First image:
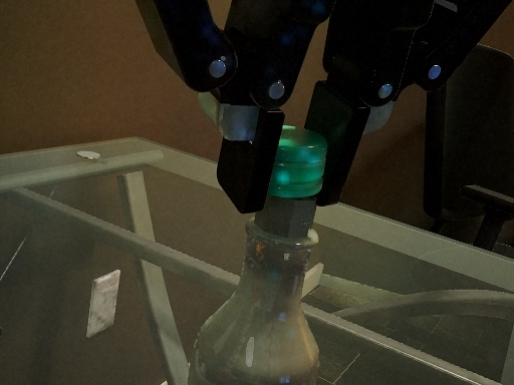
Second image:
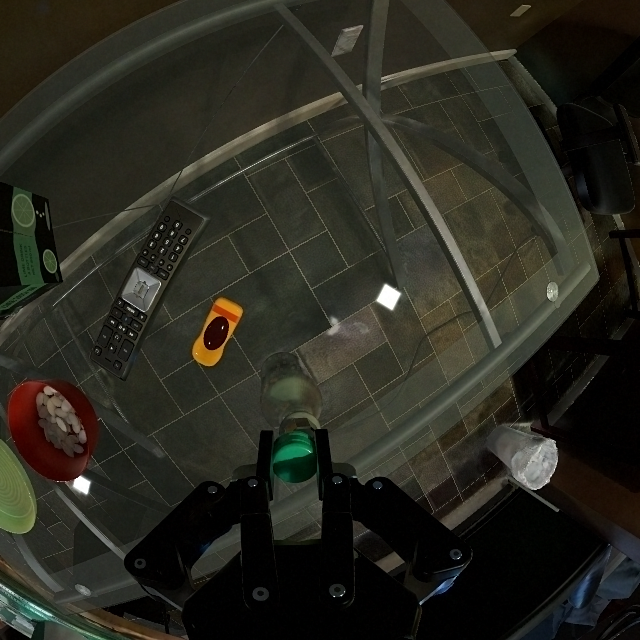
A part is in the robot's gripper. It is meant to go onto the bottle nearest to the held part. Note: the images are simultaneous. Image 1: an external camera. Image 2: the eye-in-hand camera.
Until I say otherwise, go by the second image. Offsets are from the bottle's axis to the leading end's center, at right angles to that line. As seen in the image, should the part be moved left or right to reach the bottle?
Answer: Right

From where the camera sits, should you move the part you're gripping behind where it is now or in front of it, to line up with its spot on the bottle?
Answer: In front

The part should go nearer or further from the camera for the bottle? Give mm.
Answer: Nearer, 2 mm.

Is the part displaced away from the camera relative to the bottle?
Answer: Yes

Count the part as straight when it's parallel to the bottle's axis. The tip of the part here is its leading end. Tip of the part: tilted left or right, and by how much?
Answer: Right by 6°

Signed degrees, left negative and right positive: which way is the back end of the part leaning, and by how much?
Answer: -6°

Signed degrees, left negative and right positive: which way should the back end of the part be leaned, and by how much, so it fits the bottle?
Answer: +6°
